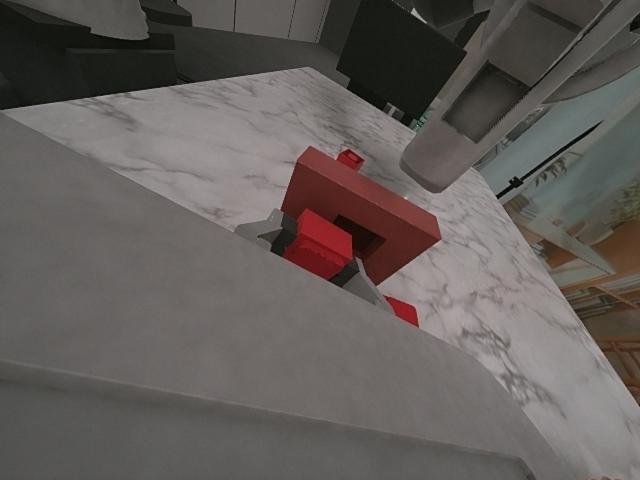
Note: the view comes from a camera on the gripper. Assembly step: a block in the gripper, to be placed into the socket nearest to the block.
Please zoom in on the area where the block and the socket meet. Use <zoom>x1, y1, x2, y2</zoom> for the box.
<zoom>220, 130, 440, 350</zoom>
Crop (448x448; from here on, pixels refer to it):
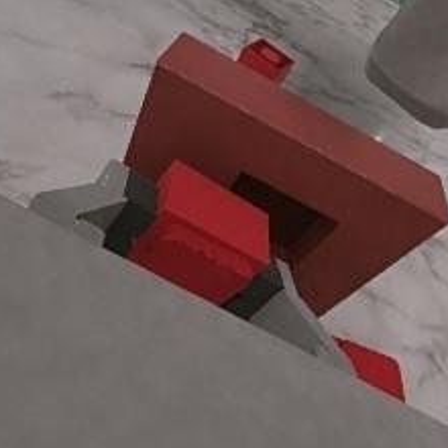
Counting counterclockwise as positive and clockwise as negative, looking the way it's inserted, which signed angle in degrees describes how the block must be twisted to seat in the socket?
11°
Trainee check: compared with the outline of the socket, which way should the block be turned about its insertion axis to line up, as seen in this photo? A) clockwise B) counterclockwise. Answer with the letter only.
B
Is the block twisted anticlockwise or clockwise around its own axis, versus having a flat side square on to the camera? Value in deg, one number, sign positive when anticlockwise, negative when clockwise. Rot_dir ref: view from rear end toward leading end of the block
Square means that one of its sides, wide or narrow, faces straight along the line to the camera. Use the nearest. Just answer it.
-27
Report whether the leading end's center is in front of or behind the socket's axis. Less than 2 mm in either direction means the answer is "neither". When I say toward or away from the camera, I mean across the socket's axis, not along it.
neither
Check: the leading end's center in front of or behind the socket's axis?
In front
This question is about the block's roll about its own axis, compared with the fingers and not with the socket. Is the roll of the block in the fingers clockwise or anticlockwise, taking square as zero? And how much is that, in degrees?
Anticlockwise, 2°
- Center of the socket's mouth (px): [264, 230]
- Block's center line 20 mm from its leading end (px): [185, 272]
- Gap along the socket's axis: 0.0064 m
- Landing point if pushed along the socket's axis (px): [198, 205]
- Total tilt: 10°
